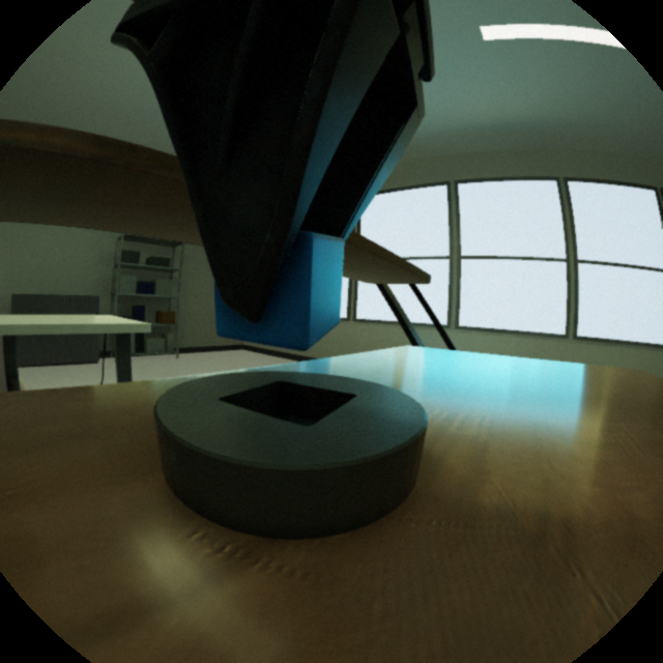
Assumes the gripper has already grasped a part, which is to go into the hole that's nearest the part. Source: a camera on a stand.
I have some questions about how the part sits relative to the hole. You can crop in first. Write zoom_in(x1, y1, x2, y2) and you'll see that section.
zoom_in(120, 220, 400, 500)
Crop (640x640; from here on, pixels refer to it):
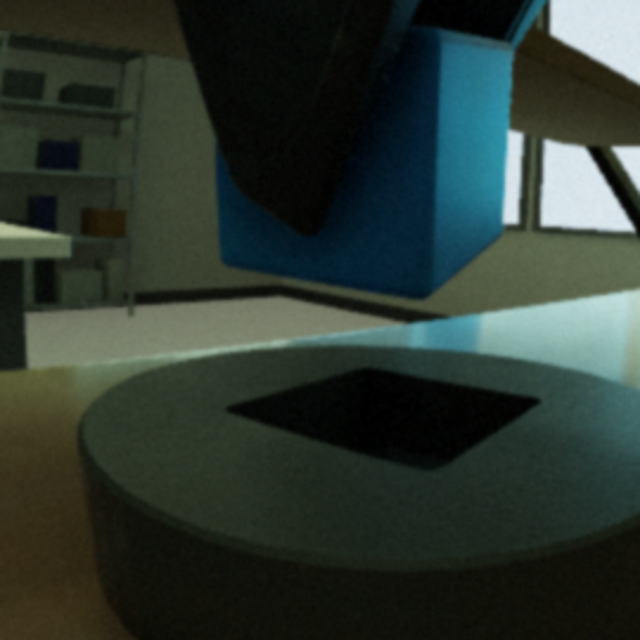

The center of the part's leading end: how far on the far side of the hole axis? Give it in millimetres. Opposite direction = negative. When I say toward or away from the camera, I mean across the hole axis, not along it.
-1.4

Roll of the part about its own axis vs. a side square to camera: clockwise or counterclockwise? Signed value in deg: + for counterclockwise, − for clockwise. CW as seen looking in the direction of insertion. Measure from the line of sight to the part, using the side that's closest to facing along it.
-27

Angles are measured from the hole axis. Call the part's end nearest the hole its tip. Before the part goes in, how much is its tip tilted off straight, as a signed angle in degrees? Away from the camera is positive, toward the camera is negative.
+13°

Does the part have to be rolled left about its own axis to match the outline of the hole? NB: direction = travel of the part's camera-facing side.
Yes

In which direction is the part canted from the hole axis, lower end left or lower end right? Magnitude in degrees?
2 degrees right
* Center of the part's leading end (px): (370, 252)
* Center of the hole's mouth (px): (391, 407)
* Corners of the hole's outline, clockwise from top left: (218, 408), (366, 366), (545, 399), (432, 472)
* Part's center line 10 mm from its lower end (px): (371, 178)
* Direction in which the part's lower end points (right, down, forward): [-0.05, 0.96, 0.28]

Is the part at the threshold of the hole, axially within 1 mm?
No
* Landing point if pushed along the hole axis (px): (365, 409)
